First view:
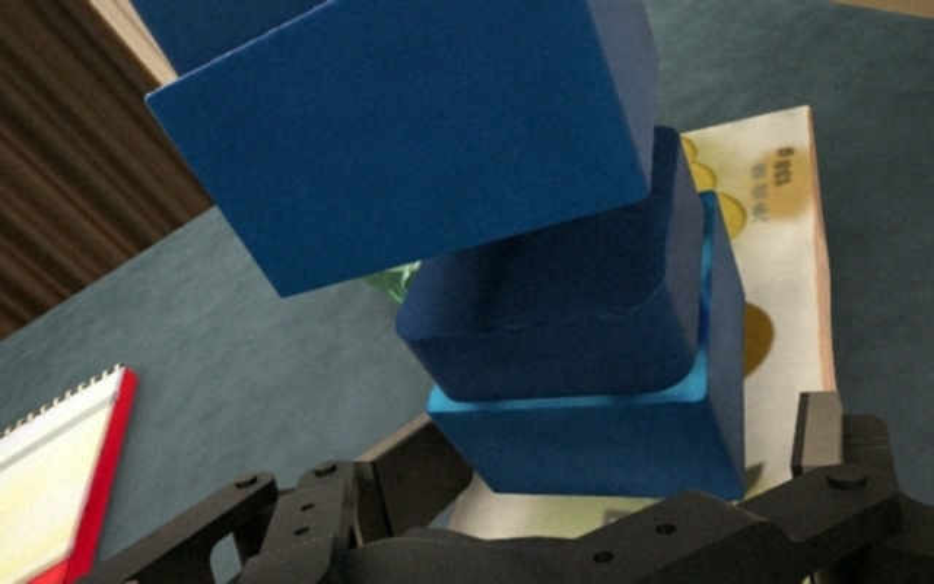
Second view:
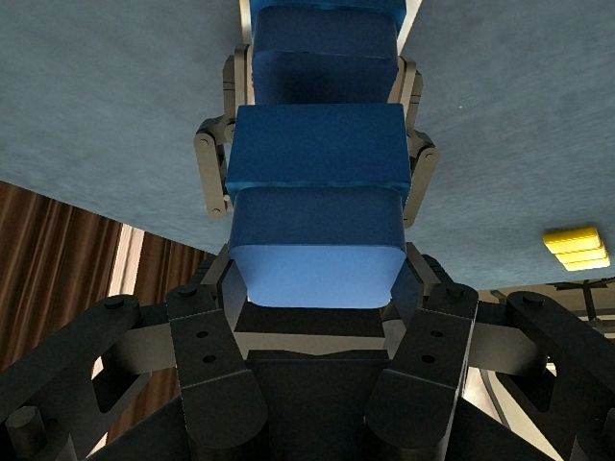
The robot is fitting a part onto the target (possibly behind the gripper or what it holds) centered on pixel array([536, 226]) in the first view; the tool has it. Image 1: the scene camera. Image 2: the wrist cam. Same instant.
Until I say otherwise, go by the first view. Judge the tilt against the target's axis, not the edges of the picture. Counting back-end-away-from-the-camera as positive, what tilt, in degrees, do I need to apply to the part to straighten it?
-9 degrees
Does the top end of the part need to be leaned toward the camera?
Yes
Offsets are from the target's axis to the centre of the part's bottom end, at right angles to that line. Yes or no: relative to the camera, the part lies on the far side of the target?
No
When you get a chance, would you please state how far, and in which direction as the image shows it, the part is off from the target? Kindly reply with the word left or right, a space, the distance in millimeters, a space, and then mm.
left 3.2 mm
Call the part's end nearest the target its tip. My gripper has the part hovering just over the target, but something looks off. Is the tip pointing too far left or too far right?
Too far left.
